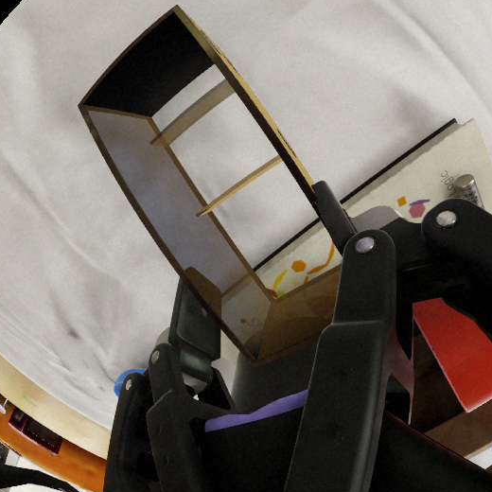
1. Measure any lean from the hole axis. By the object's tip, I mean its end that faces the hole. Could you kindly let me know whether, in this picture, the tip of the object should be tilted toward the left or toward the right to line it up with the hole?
The tip should be tilted toward the right.
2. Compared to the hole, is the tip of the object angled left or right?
Left.
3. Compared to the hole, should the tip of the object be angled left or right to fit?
Right.
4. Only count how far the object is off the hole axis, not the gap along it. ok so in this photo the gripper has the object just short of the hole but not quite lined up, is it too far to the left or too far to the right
too far to the left
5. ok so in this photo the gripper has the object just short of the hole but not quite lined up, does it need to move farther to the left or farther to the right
farther to the right
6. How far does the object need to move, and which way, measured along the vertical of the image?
7 mm toward the bottom
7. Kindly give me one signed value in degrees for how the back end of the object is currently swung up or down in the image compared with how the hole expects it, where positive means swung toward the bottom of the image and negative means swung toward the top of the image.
-15°
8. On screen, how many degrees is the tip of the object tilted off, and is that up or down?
15°, down
